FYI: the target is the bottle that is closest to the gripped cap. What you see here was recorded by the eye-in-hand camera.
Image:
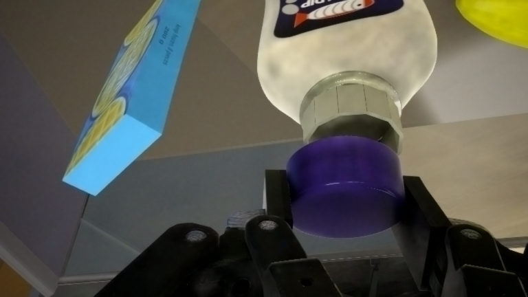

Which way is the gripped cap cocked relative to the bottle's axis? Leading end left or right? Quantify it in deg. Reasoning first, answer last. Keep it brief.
Leading end at [340, 169]
10 mm back along its center line: [342, 194]
If it were straight, that would be at [342, 192]
The difference has a component of 0.3 px left
At about 2.99 px/mm, that's 0.3 / 2.99 = 0.1 mm
Its tail end leans asin(0.1 / 10) = 1° that way, so its leading end points right
Answer: Right, 1 degree
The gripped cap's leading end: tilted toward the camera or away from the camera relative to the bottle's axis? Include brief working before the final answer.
Leading end at [340, 169]
10 mm back along its center line: [342, 194]
If it were straight, that would be at [342, 192]
The difference has a component of 2.6 px away from the camera
At about 1.77 px/mm, that's 2.6 / 1.77 = 1.5 mm
Its tail end leans asin(1.5 / 10) = 9° that way, so its leading end points toward the camera
Answer: Toward
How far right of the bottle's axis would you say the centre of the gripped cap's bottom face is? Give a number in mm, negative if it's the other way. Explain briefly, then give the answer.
Leading end at [340, 169], bottle at [352, 147]
Gap along the axis ≈ 10.3 mm
Pushed straight on, it lands at [339, 147]
Its miss has a component of 13.8 px left
Scale that way ≈ 2.78 px/mm
Offset = 13.8 / 2.78 = 5.0 mm
Answer: -5.0
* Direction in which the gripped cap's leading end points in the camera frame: [0.02, -0.83, 0.56]
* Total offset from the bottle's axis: 5.0 mm
